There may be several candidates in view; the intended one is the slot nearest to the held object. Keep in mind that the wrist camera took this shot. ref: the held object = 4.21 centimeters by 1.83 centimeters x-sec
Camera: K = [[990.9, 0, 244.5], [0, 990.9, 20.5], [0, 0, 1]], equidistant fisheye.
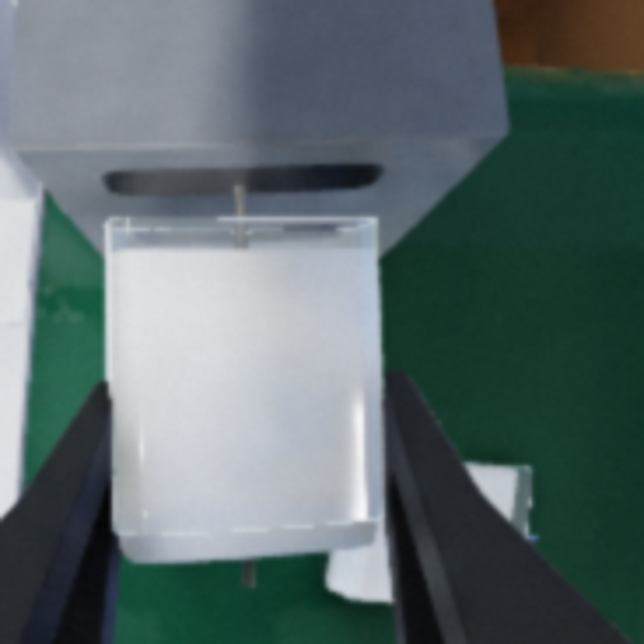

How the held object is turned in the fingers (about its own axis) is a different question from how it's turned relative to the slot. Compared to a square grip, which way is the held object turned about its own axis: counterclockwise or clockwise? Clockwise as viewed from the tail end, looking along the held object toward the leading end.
Clockwise

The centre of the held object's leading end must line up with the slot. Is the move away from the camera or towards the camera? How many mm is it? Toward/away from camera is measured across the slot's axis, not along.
Hard to tell from this view: somewhere between 7.0 mm towards and 5.0 mm away. A closer look or another angle would help.

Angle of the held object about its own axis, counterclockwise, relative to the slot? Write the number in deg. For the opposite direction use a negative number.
-12

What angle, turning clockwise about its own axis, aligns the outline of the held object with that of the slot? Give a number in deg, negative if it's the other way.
-12

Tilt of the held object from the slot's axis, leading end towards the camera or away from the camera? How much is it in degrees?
3 degrees towards

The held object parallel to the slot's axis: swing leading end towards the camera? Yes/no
No
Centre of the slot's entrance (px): x=242, y=181
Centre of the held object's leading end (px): x=240, y=184
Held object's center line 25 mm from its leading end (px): x=243, y=343
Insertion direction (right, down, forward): [-0.03, -0.93, 0.37]
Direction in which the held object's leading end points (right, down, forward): [-0.02, -0.95, 0.32]

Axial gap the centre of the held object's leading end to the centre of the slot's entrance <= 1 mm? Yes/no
Yes
